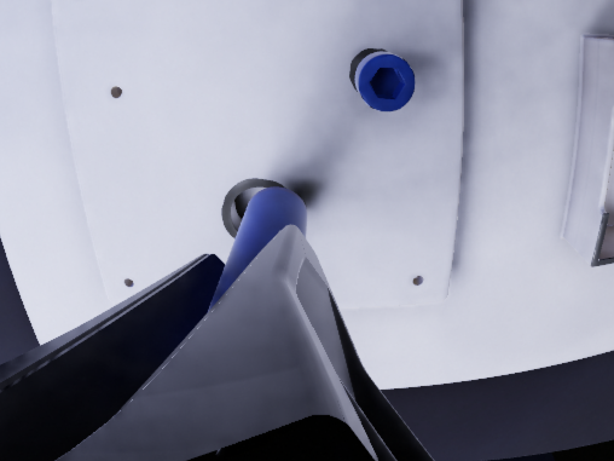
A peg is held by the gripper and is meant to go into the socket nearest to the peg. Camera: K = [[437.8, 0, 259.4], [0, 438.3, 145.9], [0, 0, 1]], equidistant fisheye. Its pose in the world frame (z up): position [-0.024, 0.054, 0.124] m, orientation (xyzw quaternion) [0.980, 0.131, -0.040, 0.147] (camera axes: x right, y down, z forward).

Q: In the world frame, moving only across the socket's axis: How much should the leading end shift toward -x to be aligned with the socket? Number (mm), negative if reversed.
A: 3.9
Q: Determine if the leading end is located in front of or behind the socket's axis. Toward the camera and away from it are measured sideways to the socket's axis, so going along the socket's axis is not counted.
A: In front
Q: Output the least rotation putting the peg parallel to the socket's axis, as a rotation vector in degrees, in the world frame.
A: [0, 1, 0]
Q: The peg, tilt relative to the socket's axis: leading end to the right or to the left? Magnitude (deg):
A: 1° right
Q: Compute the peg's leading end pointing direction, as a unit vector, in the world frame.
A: [0.01, 0.01, -1.00]
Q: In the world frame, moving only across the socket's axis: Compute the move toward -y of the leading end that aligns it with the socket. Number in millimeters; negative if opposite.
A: 4.9
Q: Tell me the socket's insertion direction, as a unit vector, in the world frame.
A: [0.00, 0.00, -1.00]
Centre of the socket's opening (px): (260, 215)
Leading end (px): (276, 214)
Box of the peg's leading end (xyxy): [246, 186, 307, 241]
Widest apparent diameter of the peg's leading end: 61 px
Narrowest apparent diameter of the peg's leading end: 55 px
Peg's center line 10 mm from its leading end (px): (273, 232)
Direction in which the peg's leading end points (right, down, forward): [0.13, -0.28, 0.95]
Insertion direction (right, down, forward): [0.12, -0.28, 0.95]
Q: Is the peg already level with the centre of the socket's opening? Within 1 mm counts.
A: No
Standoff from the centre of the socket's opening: 6.5 mm
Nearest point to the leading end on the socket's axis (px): (257, 226)
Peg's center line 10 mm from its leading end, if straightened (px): (273, 232)
